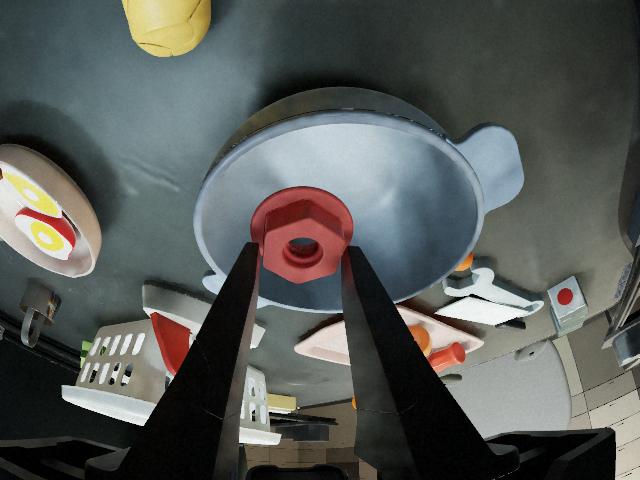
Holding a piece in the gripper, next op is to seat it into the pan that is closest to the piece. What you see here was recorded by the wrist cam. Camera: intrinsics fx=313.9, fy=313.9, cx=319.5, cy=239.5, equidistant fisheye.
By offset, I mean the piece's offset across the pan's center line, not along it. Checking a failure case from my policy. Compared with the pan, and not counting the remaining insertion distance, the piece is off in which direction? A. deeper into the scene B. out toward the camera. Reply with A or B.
B

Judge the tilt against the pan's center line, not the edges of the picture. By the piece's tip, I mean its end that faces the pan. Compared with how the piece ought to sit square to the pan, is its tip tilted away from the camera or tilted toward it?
Away from the camera

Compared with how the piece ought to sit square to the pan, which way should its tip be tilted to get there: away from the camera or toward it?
Toward it

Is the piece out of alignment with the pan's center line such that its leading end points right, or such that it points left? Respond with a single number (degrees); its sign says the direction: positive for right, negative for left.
-3
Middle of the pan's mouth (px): (340, 248)
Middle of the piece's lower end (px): (301, 229)
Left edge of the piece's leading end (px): (251, 232)
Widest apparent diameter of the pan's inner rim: 275 px
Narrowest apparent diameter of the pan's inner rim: 186 px
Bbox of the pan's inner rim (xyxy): [202, 123, 475, 311]
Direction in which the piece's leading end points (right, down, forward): [-0.07, -0.63, 0.77]
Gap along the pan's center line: 8.5 mm
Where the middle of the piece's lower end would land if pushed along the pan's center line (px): (302, 211)
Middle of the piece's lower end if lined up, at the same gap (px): (342, 265)
